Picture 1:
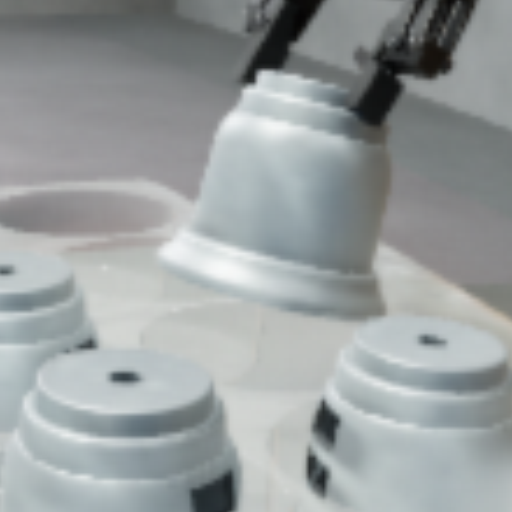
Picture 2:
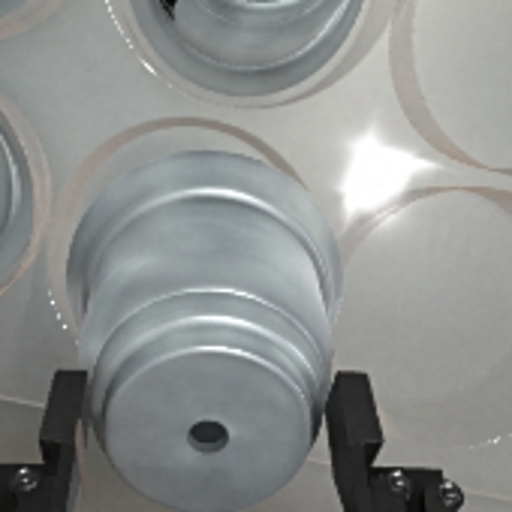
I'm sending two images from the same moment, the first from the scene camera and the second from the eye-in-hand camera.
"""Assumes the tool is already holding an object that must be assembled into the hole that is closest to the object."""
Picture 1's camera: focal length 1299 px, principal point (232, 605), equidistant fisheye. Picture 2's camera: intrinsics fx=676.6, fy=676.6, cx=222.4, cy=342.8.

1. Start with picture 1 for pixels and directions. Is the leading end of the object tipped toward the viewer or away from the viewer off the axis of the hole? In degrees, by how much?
9° toward

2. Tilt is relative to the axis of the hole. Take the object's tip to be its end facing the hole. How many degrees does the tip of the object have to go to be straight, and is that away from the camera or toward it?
9°, away from the camera

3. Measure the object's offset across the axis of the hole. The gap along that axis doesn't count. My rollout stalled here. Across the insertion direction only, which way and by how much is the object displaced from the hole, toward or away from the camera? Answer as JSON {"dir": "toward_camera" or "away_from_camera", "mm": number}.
{"dir": "away_from_camera", "mm": 8}

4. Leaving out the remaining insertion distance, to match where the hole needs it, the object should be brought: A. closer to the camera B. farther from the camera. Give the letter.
A

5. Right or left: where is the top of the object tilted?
right

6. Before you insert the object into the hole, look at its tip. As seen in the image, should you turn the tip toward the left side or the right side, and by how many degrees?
The right side, 9 degrees
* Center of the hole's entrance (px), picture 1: (270, 342)
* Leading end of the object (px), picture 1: (270, 288)
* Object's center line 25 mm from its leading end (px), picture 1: (286, 227)
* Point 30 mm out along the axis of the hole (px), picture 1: (275, 268)
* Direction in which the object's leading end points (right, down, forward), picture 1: [-0.23, 0.90, 0.38]
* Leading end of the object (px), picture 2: (205, 287)
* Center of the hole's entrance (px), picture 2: (186, 263)
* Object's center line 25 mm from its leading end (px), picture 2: (206, 321)
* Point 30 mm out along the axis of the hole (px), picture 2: (183, 279)
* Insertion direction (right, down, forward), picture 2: [-0.02, -0.29, 0.96]
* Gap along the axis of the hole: 19 mm
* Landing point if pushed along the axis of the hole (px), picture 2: (205, 276)
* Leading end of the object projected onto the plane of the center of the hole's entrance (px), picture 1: (267, 334)
